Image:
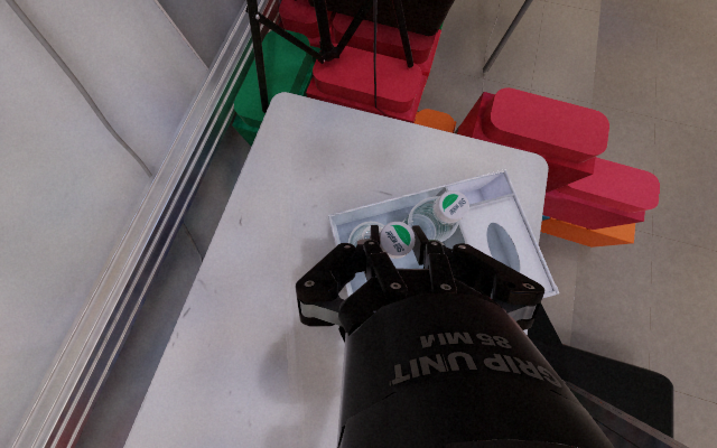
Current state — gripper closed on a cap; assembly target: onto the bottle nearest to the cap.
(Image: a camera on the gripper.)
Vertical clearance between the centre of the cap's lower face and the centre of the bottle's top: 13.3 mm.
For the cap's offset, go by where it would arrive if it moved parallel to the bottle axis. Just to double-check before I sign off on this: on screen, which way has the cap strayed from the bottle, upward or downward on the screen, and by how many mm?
Downward, 6.1 mm

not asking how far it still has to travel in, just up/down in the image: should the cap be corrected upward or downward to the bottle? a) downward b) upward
b
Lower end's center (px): (395, 241)
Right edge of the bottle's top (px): (386, 236)
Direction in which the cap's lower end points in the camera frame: [0.02, 0.24, 0.97]
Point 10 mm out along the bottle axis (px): (374, 235)
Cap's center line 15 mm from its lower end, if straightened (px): (397, 239)
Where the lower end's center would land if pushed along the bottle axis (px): (393, 242)
